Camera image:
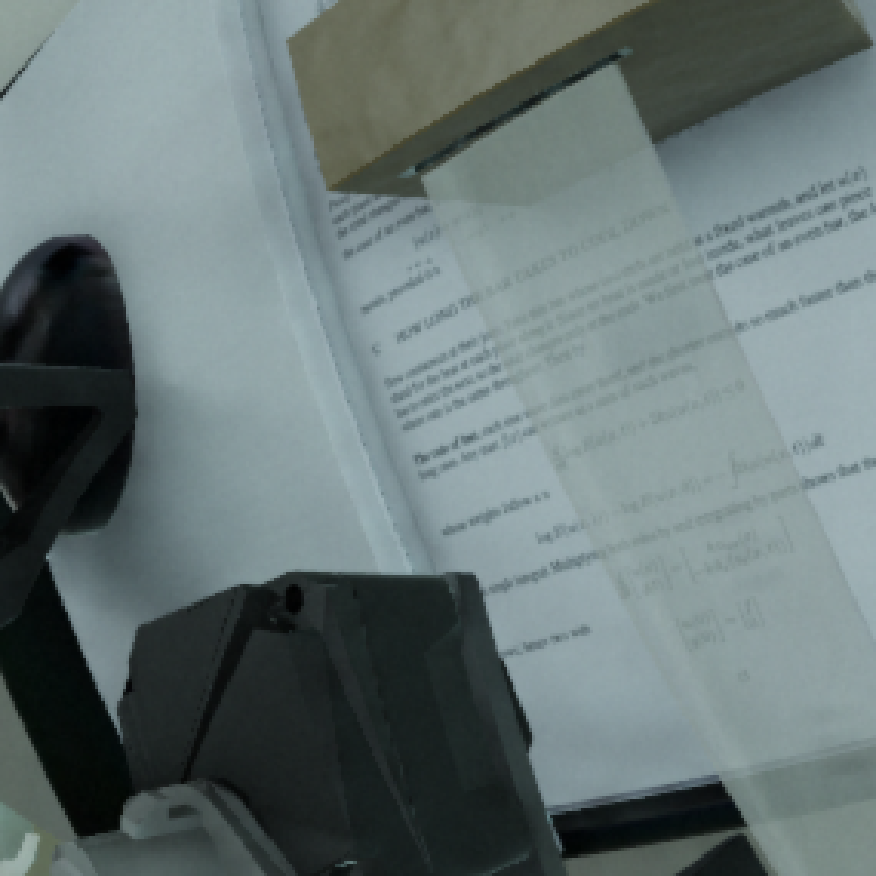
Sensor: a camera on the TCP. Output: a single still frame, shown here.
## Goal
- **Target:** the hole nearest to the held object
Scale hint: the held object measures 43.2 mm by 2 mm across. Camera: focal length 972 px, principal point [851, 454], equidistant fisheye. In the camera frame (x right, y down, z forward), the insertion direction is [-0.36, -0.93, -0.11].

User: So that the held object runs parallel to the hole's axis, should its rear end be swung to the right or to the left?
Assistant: left
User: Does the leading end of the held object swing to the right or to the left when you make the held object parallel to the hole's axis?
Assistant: right
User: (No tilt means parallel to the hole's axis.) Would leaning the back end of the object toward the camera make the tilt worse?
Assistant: No
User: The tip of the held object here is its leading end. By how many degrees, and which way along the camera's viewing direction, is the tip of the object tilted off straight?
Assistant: 7° toward the camera
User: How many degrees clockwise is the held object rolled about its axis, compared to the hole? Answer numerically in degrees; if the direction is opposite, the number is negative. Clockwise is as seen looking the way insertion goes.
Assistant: -6
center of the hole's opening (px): [508, 114]
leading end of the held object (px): [512, 122]
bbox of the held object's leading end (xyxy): [420, 63, 617, 177]
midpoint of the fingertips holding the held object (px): [851, 831]
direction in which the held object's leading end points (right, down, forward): [-0.39, -0.89, -0.25]
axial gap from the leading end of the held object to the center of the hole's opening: 1.5 mm
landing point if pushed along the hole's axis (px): [509, 114]
